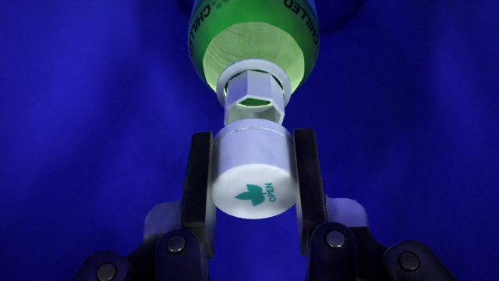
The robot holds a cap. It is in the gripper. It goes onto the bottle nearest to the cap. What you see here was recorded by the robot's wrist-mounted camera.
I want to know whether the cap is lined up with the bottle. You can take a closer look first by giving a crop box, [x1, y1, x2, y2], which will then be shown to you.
[170, 40, 380, 250]
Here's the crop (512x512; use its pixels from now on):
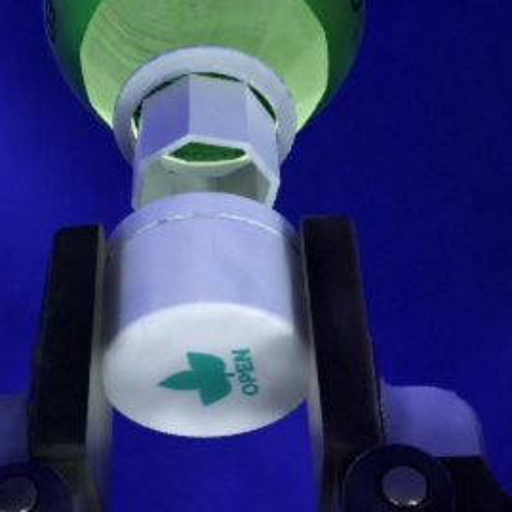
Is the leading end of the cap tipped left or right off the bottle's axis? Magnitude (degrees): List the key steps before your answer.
Leading end at (204,263)
20 mm back along its center line: (208,374)
If it were straight, that would be at (205,366)
The difference has a component of 2.9 px right
At about 7.52 px/mm, that's 2.9 / 7.52 = 0.4 mm
Its back end leans asin(0.4 / 20) = 1° that way, so its leading end points left
So: left, 1°
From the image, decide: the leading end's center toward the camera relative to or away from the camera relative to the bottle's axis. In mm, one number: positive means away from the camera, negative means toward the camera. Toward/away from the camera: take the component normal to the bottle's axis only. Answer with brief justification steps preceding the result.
Leading end at (204,263), bottle at (205,193)
Gap along the axis ≈ 21.2 mm
Pushed straight on, it lands at (203,172)
Its miss has a component of 21.1 px toward the camera
Scale that way ≈ 4.82 px/mm
Offset = 21.1 / 4.82 = 4.4 mm
So: -4.4
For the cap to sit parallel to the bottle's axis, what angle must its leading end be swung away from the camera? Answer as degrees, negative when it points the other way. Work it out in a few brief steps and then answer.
Leading end at (204,263)
20 mm back along its center line: (208,374)
If it were straight, that would be at (205,366)
The difference has a component of 8.1 px away from the camera
At about 5.0 px/mm, that's 8.1 / 5.0 = 1.6 mm
Its back end leans asin(1.6 / 20) = 5° that way, so its leading end points toward the camera
So: 5
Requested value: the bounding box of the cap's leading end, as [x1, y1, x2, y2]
[102, 189, 305, 327]
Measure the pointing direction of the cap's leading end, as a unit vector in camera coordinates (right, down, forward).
[-0.02, -0.73, 0.69]
